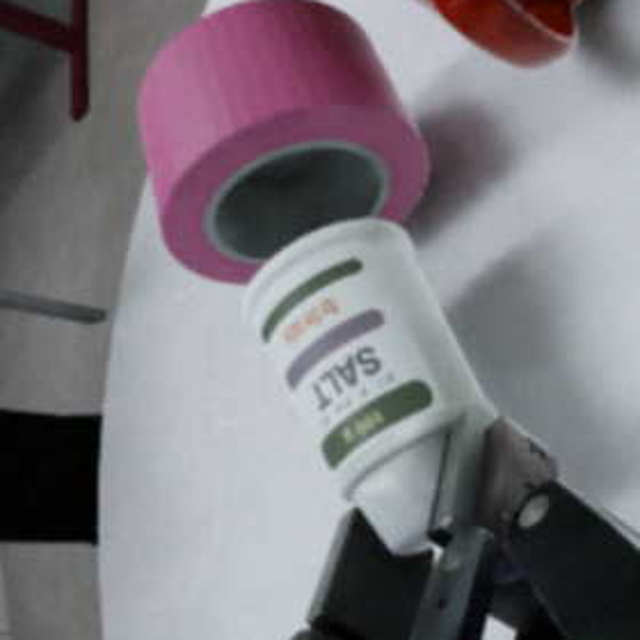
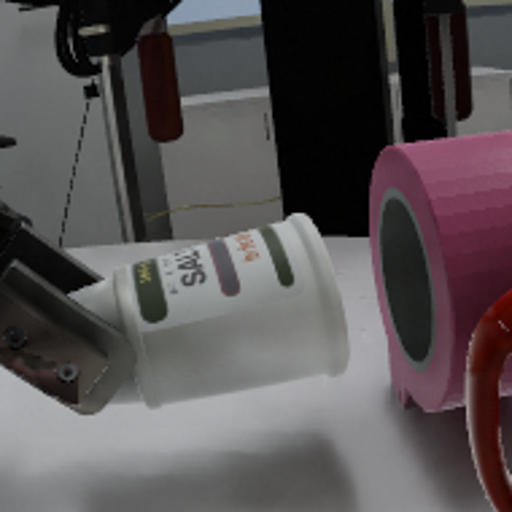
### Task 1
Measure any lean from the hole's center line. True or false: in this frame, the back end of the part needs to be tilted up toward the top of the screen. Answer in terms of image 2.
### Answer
True

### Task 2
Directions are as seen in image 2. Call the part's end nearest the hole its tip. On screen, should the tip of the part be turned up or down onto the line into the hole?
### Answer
down

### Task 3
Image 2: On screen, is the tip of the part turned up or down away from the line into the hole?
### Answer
up

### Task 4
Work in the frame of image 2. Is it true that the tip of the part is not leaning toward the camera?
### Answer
Yes
